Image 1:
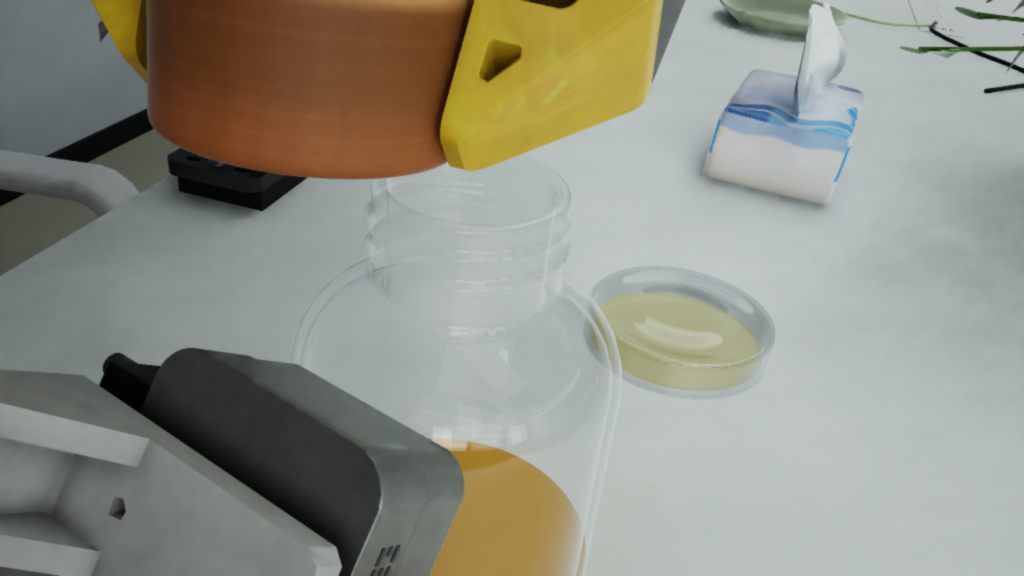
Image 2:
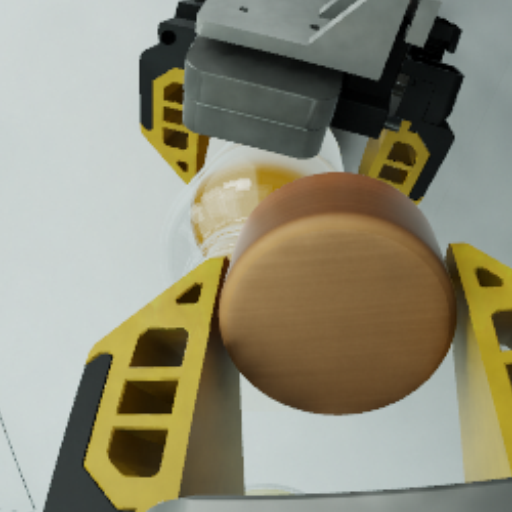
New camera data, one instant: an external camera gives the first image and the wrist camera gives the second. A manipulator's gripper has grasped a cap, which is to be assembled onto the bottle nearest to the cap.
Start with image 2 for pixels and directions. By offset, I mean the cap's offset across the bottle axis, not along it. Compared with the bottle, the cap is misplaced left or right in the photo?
Right

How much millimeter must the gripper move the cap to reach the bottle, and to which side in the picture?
21.9 mm to the left

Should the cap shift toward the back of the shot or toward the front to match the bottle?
Toward the back

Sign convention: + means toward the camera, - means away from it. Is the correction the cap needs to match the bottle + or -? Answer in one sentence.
The correction is -.

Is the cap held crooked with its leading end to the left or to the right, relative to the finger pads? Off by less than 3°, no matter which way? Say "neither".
neither

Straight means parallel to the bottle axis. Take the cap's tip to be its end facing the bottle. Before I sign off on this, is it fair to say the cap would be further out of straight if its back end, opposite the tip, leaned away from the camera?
Yes

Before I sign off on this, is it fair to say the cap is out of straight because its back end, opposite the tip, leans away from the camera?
Yes
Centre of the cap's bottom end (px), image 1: (309, 133)
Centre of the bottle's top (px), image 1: (473, 182)
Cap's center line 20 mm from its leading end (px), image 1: (317, 8)
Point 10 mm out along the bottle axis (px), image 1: (477, 129)
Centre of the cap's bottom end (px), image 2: (336, 267)
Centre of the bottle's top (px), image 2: (244, 307)
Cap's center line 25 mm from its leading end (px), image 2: (338, 325)
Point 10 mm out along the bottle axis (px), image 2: (239, 324)
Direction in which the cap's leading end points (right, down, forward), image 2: [-0.02, -0.44, 0.90]
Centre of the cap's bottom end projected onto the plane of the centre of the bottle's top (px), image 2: (335, 255)
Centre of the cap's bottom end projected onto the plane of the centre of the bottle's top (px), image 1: (310, 181)

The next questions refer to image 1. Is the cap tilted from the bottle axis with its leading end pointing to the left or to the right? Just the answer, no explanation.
Left

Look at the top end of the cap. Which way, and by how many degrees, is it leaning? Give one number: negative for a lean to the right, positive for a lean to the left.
-4°
